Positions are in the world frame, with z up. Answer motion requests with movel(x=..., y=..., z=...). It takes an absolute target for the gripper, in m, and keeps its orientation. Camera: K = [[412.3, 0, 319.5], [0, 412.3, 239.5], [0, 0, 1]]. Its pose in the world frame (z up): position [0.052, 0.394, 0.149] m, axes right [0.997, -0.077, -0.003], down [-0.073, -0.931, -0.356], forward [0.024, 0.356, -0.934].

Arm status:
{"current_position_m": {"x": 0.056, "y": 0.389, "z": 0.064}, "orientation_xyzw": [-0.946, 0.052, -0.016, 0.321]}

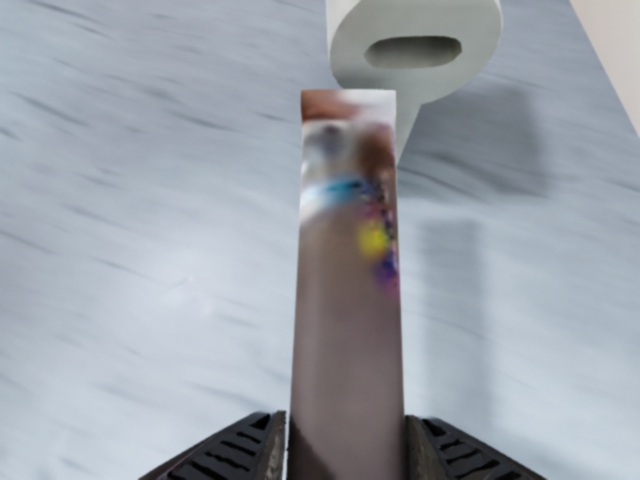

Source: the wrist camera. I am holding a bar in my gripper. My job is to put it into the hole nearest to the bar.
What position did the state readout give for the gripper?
{"x": 0.056, "y": 0.389, "z": 0.064}

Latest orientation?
[-0.946, 0.052, -0.016, 0.321]
